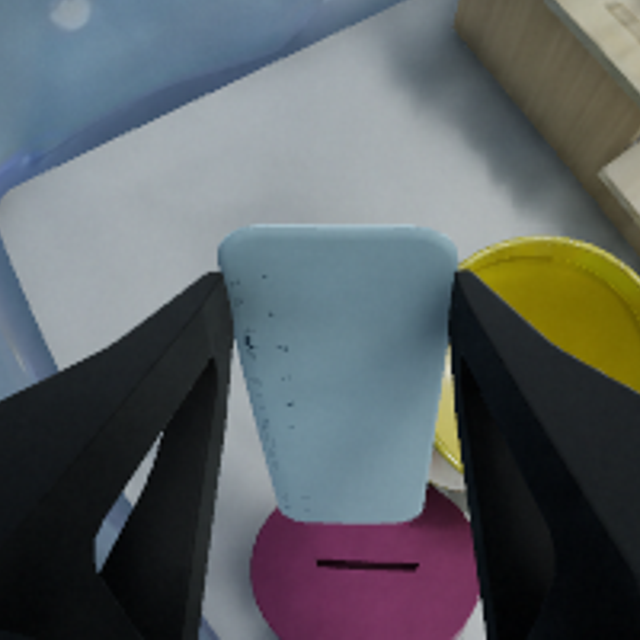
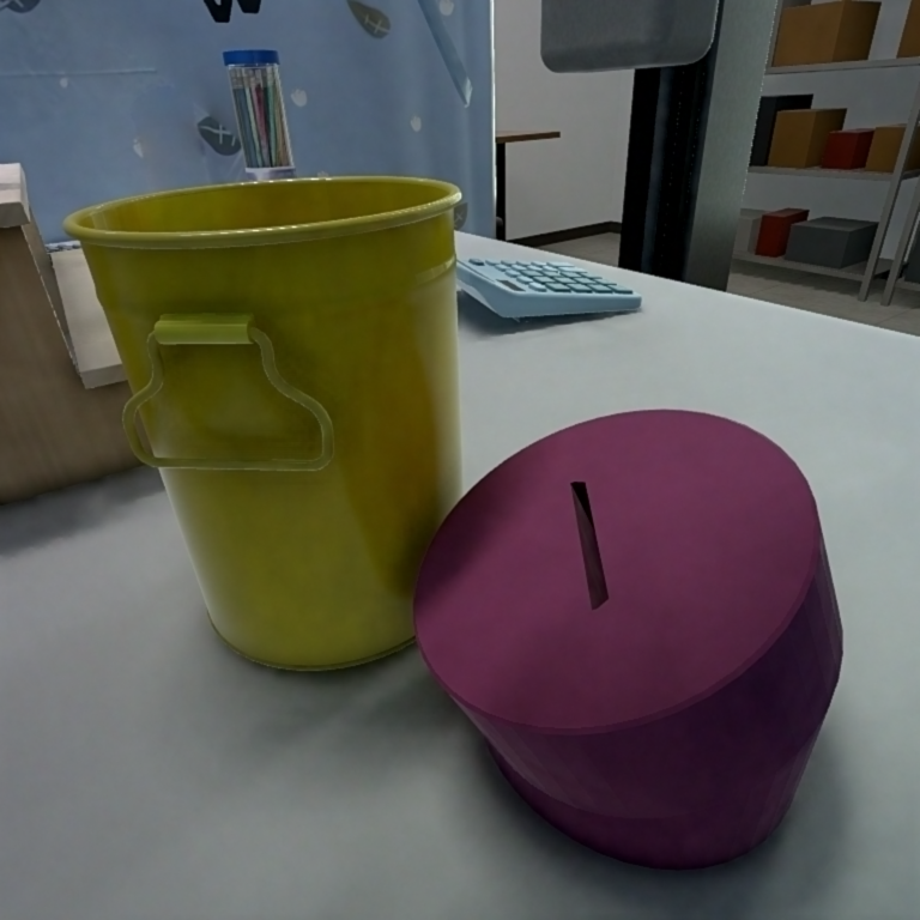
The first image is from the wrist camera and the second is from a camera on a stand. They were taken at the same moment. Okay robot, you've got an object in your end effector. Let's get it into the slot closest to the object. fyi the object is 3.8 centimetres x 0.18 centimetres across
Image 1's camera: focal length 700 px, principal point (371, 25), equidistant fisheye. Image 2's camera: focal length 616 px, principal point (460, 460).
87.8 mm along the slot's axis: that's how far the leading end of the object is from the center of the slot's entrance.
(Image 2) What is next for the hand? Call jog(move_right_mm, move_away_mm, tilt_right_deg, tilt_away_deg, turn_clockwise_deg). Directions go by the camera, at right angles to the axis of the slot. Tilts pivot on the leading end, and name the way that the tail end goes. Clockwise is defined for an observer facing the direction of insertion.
jog(-13.5, 3.1, 0, -1, 4)
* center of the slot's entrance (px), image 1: (366, 565)
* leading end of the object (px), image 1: (351, 522)
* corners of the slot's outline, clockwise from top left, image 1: (314, 558), (418, 563), (418, 571), (314, 566)
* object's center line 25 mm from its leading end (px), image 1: (349, 488)
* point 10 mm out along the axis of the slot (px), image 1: (365, 558)
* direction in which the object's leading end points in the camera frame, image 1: [0.00, 0.88, 0.48]
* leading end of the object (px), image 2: (469, 97)
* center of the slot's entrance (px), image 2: (588, 536)
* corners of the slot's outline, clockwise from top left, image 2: (570, 483), (585, 478), (610, 605), (591, 610)
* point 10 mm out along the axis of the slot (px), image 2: (572, 505)
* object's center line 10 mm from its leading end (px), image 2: (436, 19)
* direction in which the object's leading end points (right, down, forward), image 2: [0.45, 0.74, 0.50]
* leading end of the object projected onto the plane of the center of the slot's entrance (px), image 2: (650, 521)
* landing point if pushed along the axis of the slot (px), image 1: (361, 597)
